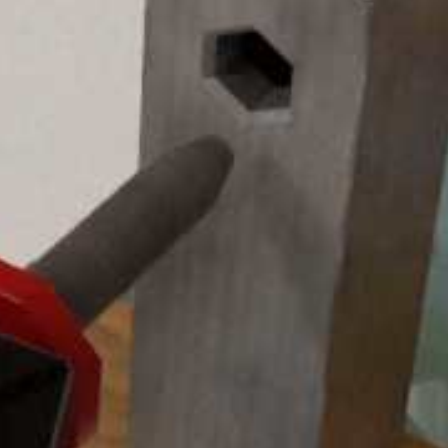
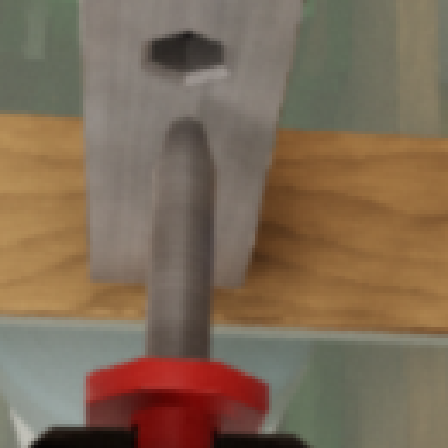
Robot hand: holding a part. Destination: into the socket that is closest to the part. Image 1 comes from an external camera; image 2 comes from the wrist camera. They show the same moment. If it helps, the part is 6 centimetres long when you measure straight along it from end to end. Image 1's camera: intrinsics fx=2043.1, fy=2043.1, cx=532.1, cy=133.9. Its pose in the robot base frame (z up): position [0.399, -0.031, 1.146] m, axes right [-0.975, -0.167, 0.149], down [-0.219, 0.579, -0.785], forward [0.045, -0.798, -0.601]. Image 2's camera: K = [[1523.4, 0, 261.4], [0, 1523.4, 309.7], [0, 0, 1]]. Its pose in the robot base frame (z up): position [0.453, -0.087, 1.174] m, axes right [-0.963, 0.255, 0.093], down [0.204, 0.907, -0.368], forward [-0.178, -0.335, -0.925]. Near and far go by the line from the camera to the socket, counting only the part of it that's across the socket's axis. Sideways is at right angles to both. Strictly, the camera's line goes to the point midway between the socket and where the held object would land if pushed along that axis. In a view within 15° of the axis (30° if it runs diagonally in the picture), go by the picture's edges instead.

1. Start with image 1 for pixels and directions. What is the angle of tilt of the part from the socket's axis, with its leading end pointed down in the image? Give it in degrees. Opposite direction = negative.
1
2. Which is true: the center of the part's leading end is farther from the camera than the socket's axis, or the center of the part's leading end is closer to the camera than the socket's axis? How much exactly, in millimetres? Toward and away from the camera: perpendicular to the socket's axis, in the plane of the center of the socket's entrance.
farther, 3.8 mm
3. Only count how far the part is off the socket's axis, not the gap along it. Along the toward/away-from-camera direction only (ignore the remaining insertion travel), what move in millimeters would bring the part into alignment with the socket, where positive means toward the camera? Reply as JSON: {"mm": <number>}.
{"mm": 3.8}
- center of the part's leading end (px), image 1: [217, 151]
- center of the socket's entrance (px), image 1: [248, 75]
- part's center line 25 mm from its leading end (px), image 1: [23, 329]
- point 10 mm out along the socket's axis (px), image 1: [178, 139]
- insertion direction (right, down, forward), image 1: [0.42, -0.50, 0.76]
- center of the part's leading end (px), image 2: [186, 124]
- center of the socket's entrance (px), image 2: [187, 58]
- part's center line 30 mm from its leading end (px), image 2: [174, 421]
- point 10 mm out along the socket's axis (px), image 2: [183, 152]
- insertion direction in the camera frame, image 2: [0.01, -0.93, 0.37]
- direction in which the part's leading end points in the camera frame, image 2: [0.02, -0.92, 0.38]
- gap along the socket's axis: 4.5 mm
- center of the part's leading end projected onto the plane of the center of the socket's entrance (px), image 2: [188, 83]
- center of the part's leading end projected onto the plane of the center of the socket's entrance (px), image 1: [247, 123]
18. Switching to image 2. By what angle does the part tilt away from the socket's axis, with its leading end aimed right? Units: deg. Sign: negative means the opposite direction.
0
